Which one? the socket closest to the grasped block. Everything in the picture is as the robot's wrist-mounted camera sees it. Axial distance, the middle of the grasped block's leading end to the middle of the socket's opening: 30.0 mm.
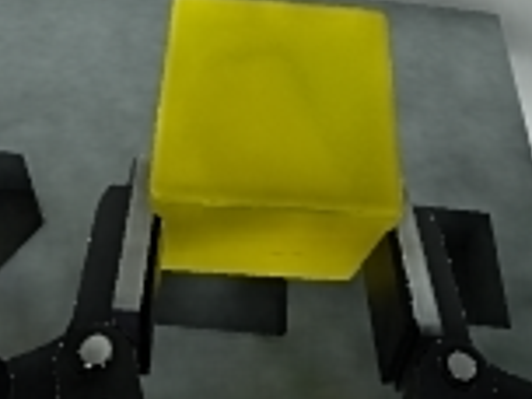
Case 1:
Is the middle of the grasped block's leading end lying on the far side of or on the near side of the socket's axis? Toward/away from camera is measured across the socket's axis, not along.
Far side

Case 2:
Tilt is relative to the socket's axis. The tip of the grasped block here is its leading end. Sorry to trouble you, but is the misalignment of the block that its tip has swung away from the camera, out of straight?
Yes

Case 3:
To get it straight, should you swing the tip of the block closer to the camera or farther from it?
closer

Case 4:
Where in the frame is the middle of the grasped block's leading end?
[255, 181]

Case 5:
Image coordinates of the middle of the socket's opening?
[204, 238]

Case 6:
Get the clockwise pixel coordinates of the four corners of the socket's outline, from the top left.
[133, 154], [291, 171], [286, 336], [98, 320]

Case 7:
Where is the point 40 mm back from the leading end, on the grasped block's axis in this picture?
[273, 113]

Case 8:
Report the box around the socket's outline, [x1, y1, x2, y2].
[98, 154, 291, 336]

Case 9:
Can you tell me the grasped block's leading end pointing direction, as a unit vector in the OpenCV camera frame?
[-0.12, 0.57, 0.81]

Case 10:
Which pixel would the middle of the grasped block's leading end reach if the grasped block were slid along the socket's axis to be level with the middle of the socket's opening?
[245, 230]

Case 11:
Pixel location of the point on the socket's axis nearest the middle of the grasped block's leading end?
[209, 189]
